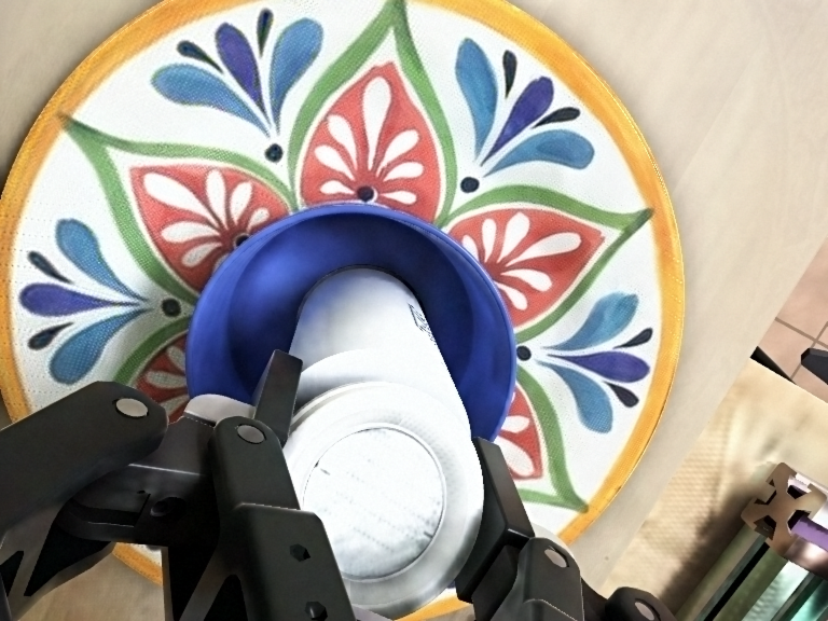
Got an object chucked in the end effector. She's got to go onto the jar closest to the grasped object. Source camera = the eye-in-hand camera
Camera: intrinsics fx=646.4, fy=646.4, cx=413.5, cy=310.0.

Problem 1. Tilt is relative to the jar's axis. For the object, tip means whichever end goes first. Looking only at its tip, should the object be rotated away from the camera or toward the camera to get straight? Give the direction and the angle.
Toward the camera, 17°
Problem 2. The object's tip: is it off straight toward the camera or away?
Away, by 17°.
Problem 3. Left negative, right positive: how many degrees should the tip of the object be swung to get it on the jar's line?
14°
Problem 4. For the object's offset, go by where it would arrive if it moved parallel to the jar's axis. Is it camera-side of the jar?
No.
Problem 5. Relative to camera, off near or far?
Far
